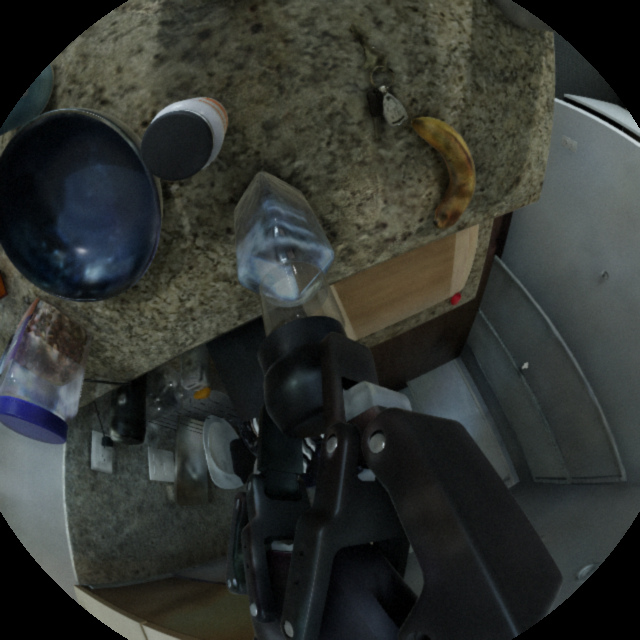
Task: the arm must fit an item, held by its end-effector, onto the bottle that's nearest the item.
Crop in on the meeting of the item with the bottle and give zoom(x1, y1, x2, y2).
zoom(210, 250, 390, 430)
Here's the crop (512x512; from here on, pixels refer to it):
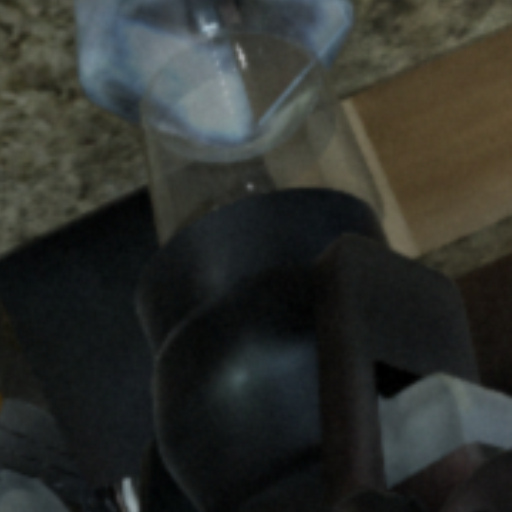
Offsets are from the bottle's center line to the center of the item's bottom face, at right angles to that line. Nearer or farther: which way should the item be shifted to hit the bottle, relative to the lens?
Farther
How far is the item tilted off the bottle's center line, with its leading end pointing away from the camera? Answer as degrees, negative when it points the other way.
0
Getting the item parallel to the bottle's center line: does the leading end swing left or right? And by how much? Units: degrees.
4° right
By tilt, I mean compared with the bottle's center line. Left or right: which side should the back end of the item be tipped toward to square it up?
Left
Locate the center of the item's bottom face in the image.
(262, 275)
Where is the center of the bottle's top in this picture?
(278, 251)
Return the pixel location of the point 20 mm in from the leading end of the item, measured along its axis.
(299, 368)
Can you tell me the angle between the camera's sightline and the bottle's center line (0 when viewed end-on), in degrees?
57
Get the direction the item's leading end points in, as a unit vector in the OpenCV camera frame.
[-0.34, -0.73, 0.59]
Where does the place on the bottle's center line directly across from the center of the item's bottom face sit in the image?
(287, 278)
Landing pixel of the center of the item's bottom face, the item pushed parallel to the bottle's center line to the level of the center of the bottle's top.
(254, 248)
